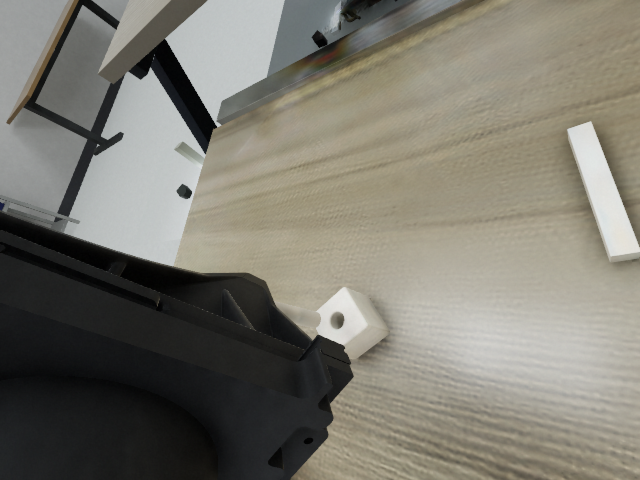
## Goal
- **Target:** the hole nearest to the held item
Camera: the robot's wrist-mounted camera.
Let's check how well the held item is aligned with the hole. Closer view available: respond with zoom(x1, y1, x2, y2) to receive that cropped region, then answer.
zoom(270, 280, 380, 390)
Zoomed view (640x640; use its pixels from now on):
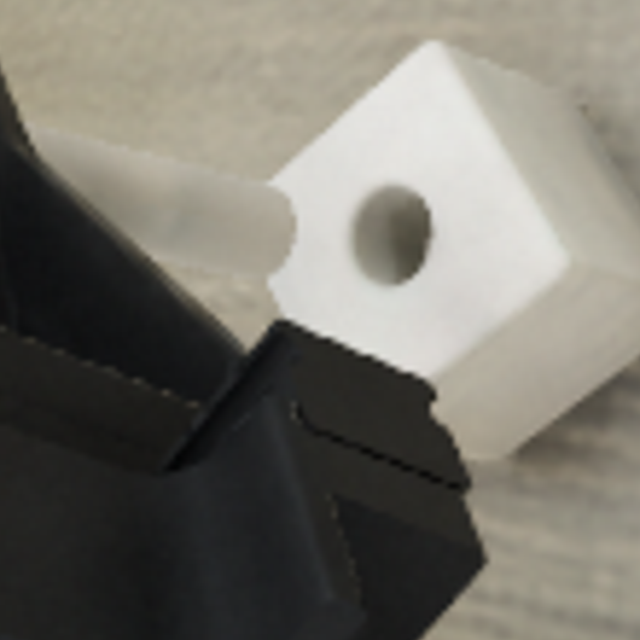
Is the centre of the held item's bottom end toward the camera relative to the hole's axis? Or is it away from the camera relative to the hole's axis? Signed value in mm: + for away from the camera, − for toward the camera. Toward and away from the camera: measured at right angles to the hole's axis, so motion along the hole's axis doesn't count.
3
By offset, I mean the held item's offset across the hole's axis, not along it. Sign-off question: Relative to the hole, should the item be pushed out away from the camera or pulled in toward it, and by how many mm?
In toward the camera, 3 mm
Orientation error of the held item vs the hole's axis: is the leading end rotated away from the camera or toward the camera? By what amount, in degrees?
8° toward
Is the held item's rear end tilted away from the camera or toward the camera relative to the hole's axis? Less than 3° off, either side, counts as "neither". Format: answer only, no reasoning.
Away
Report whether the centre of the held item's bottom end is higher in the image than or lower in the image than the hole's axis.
Lower
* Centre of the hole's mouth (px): x=387, y=234
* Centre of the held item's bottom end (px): x=265, y=233
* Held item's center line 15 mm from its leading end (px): x=145, y=205
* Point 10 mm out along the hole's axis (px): x=328, y=218
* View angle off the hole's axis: 36°
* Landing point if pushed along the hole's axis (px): x=360, y=257
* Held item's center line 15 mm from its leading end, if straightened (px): x=161, y=207
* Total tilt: 8°
